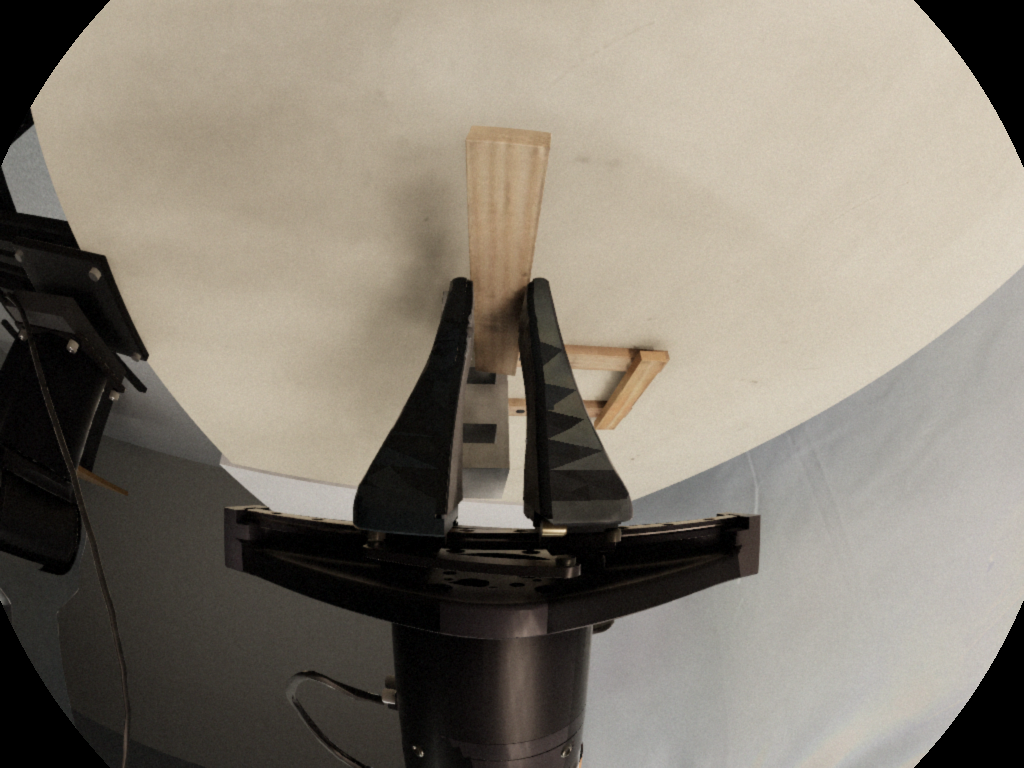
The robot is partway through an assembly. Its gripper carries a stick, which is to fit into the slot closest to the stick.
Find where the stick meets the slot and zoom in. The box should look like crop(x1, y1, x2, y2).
crop(410, 240, 580, 410)
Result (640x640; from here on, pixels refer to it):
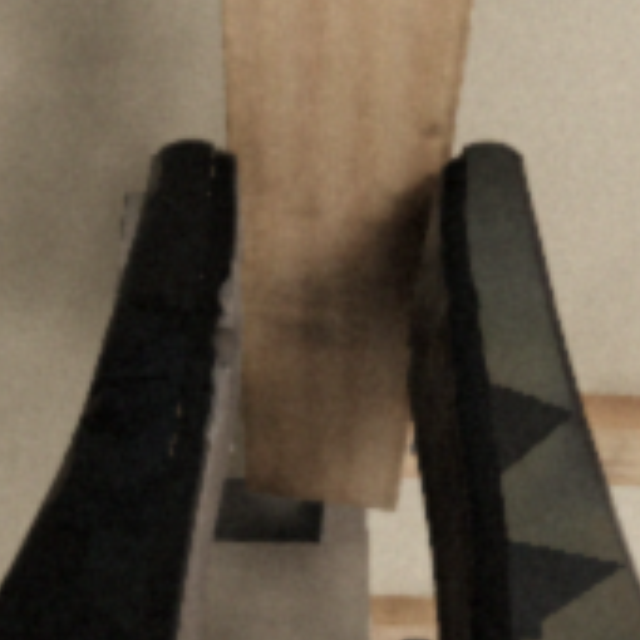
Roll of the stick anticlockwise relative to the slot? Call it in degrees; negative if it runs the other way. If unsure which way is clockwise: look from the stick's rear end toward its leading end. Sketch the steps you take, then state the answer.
Across its leading end, its midline runs from (250, 466) to (400, 486)
Matched to the slot, that would run from (249, 475) to (400, 477)
So it's rolled about 8° clockwise
Answer: -8
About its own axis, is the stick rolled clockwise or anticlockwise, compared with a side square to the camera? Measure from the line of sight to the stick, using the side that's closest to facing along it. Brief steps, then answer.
Across its leading end, its midline runs from (250, 466) to (400, 486)
Square to the camera, that would run from (249, 472) to (400, 480)
So it's rolled about 5° clockwise
Answer: Clockwise
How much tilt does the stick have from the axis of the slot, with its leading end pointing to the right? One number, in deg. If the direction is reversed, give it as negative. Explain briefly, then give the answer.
Leading end at (325, 476)
50 mm back along its center line: (339, 217)
If it were straight, that would be at (355, 176)
The difference has a component of 14.7 px to the left
At about 11.41 px/mm, that's 14.7 / 11.41 = 1.3 mm
Its rear end leans asin(1.3 / 50) = 1° that way, so its leading end points to the right
Answer: +1
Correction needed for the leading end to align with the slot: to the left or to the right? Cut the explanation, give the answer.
Left
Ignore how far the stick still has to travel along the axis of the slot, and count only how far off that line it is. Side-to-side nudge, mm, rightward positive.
-9.1 mm
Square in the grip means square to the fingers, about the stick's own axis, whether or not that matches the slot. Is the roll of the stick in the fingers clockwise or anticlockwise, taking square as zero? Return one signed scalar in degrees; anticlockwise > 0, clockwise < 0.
-6
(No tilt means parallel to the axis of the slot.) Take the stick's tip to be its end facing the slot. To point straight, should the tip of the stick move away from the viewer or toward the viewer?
toward
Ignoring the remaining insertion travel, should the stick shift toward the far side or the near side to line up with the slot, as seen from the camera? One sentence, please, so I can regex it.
It should shift toward the near side.
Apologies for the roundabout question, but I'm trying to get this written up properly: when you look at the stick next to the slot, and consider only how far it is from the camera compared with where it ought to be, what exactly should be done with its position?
Move it closer to the camera
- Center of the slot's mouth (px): (245, 509)
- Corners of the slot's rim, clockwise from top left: (166, 476), (326, 480), (326, 543), (162, 539)
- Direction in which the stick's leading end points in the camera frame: [-0.06, 0.41, 0.91]
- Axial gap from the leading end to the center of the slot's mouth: 3.4 mm
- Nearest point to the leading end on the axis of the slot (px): (245, 494)
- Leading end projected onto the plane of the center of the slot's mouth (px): (323, 491)
